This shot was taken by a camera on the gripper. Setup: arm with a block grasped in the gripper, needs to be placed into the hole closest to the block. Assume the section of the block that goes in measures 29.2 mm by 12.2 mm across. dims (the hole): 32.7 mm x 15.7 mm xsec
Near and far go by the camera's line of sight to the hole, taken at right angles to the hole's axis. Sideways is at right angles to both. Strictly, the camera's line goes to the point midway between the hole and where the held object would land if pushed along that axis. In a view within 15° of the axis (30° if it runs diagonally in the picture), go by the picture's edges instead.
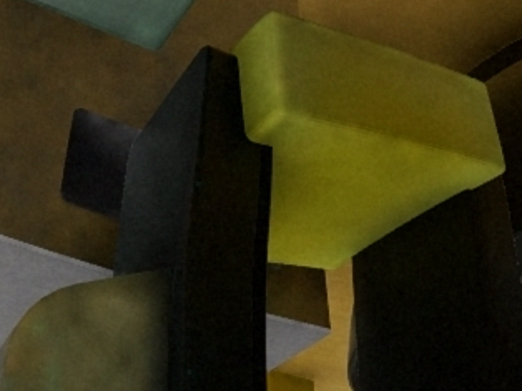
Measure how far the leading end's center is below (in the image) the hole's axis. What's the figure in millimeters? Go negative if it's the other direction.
8.1

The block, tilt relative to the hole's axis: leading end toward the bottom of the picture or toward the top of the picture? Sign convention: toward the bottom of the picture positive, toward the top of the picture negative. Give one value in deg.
-2

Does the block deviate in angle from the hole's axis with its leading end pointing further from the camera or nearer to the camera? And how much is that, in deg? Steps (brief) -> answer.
If it were straight, the block would be seen about 45° from end-on
It's seen about 37° from end-on
Its tail end leans 45 - 37 = 8° nearer to the camera, so its leading end points further from the camera
Answer: 8 degrees further

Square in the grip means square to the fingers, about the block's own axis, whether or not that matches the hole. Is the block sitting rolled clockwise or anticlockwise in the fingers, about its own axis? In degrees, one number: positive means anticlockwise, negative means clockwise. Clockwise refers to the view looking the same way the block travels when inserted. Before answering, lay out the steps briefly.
Across its leading end, its midline runs from (235, 178) to (240, 262)
Square in the fingers, that would run from (239, 179) to (235, 261)
So it's rolled about 7° anticlockwise
Answer: 7

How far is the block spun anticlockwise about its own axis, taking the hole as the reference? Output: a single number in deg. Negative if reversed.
7

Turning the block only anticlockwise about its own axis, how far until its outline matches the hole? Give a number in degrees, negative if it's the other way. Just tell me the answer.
-7

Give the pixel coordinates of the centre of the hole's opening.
(179, 189)

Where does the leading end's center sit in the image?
(237, 219)

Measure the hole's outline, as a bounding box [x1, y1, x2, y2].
[58, 103, 283, 271]

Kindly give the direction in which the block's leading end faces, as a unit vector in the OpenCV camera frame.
[-0.54, 0.50, 0.67]

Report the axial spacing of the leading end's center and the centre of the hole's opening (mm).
4.8

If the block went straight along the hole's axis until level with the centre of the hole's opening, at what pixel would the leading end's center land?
(218, 236)

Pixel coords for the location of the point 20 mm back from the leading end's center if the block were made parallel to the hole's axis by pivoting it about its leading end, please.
(331, 132)

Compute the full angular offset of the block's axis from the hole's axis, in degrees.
9
